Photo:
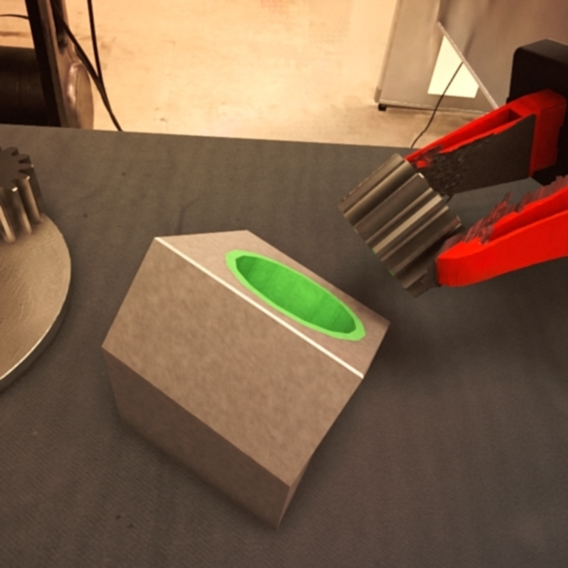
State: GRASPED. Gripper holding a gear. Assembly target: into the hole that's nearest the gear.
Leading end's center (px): [376, 251]
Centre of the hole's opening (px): [296, 292]
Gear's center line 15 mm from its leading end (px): [411, 222]
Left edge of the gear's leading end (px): [336, 204]
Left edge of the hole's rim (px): [238, 256]
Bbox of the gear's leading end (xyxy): [336, 204, 415, 298]
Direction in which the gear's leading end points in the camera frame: [-0.74, 0.63, 0.23]
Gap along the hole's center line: 22 mm
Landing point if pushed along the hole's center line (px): [343, 302]
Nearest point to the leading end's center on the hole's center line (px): [331, 234]

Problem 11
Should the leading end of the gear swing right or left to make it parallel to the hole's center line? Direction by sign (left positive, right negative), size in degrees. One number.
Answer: -19

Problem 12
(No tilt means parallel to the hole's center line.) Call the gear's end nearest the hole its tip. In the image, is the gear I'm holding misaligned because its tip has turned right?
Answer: No

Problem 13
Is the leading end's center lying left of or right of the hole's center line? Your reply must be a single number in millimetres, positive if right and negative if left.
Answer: 15

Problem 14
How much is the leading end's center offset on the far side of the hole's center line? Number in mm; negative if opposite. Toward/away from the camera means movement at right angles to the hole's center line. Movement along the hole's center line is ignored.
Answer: 21
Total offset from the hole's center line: 26 mm
